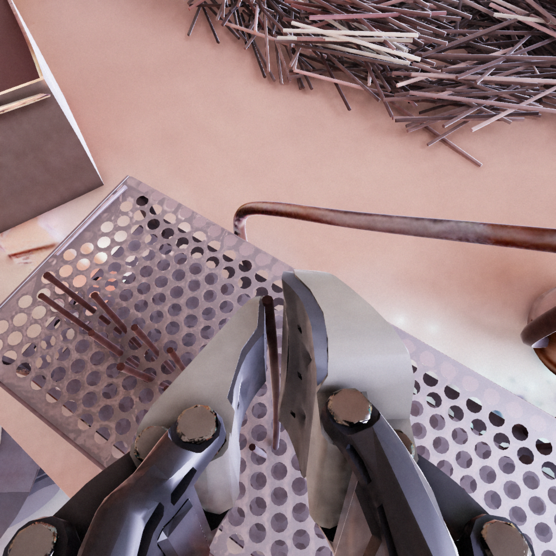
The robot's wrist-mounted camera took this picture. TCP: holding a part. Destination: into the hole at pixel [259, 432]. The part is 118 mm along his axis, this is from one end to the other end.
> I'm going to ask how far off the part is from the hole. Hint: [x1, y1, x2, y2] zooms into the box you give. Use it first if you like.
[230, 400, 330, 500]
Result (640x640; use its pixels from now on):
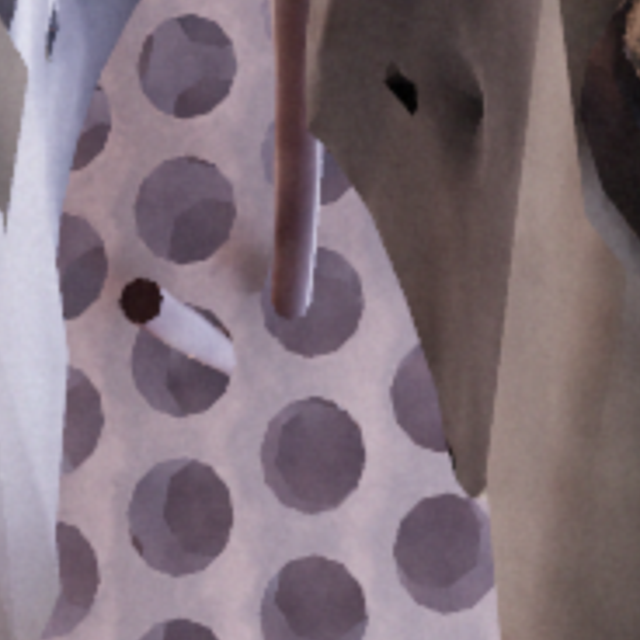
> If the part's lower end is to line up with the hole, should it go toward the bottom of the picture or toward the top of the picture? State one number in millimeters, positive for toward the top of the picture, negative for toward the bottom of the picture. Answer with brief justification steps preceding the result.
Bottom at [291, 301], hole at [185, 209]
Gap along the axis ≈ 3.8 mm
Pushed straight in, it lands at [292, 303]
Its miss has a component of 94.2 px toward the bottom of the picture
Scale that way ≈ 13.75 px/mm
Offset = 94.2 / 13.75 = 6.9 mm
Final answer: 6.9
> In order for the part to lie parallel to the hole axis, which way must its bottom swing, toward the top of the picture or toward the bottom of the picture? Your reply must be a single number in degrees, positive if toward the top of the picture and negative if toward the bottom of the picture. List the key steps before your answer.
Bottom at [291, 301]
30 mm back along its center line: [282, 150]
If it were straight, that would be at [278, 278]
The difference has a component of 129.7 px toward the top of the picture
At about 15.98 px/mm, that's 129.7 / 15.98 = 8.1 mm
Its upper end leans asin(8.1 / 30) = 16° that way, so its bottom points toward the bottom of the picture
Final answer: 16
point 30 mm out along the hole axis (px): [157, 173]
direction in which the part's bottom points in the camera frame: [0.01, 0.65, 0.76]
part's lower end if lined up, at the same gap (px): [181, 205]
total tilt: 16°
